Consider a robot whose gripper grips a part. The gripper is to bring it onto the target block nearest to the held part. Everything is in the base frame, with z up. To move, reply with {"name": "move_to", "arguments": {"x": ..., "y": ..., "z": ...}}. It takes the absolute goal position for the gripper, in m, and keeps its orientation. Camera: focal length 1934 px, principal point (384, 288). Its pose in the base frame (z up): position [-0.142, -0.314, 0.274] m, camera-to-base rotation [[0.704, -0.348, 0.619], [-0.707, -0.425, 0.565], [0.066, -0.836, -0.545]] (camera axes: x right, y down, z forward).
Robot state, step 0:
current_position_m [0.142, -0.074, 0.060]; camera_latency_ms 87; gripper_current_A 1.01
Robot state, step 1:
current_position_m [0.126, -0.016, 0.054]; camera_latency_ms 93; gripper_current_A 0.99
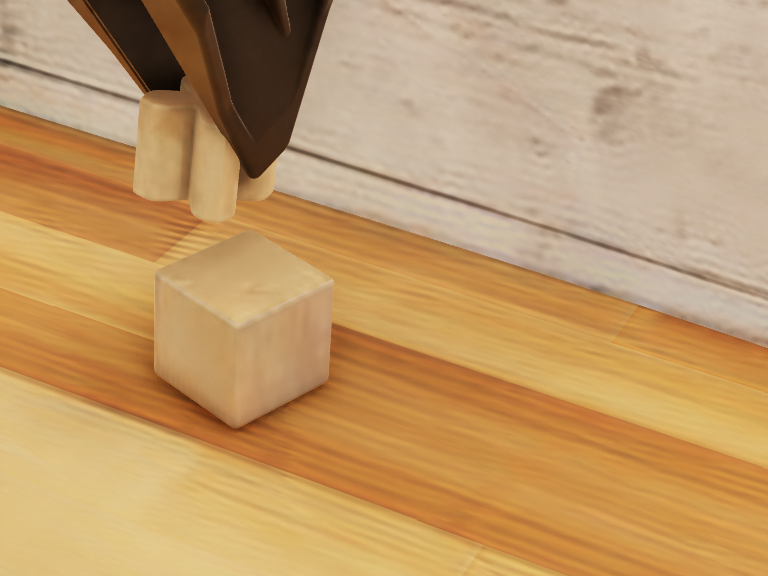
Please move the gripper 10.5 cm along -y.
{"name": "move_to", "arguments": {"x": 0.126, "y": -0.121, "z": 0.054}}
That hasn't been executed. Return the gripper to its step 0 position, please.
{"name": "move_to", "arguments": {"x": 0.142, "y": -0.074, "z": 0.060}}
